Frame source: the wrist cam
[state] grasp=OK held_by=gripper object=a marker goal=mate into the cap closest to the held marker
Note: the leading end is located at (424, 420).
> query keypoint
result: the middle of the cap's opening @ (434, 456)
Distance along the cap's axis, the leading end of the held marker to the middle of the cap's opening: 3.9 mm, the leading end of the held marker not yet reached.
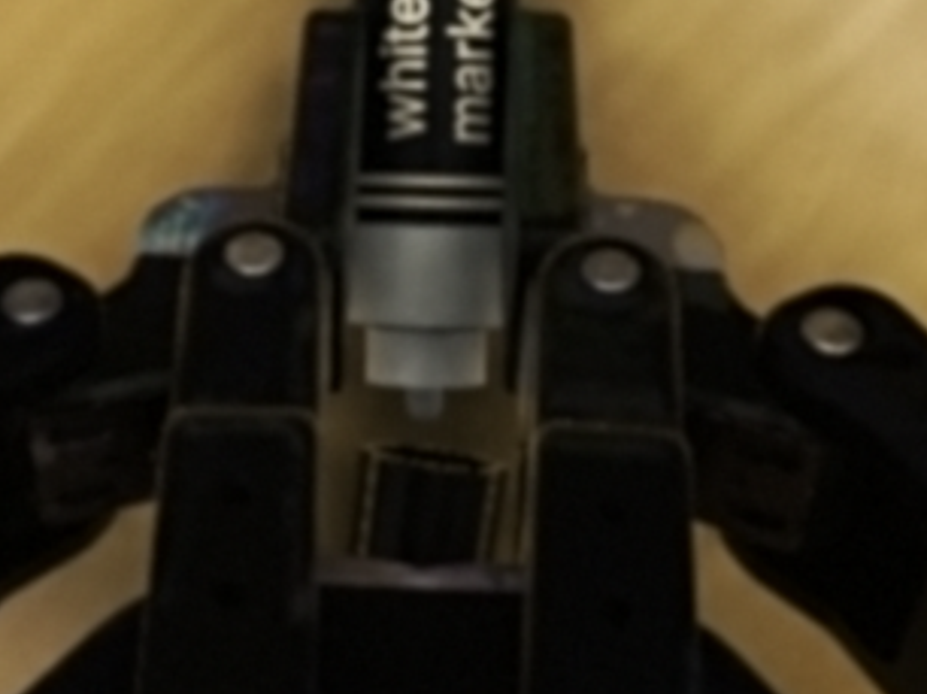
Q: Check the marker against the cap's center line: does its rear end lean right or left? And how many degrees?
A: left, 7 deg
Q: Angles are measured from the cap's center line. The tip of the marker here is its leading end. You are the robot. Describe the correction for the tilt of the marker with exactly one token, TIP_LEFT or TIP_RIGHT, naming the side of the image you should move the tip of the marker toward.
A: TIP_LEFT
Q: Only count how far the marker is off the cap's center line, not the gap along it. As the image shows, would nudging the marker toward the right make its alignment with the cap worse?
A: No
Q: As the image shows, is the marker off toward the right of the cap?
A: No
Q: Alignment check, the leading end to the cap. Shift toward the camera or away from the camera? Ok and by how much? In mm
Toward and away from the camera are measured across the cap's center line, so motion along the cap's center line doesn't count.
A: Hard to tell from this view: probably between 2.0 mm toward and 10.0 mm away. A closer look or another angle would help.
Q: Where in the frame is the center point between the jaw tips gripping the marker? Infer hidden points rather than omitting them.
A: (434, 78)
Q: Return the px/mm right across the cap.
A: 9.1
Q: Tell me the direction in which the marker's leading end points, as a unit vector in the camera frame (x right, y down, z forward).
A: [-0.03, 1.00, 0.01]
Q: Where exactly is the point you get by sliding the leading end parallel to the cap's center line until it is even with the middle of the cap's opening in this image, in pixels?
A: (419, 456)
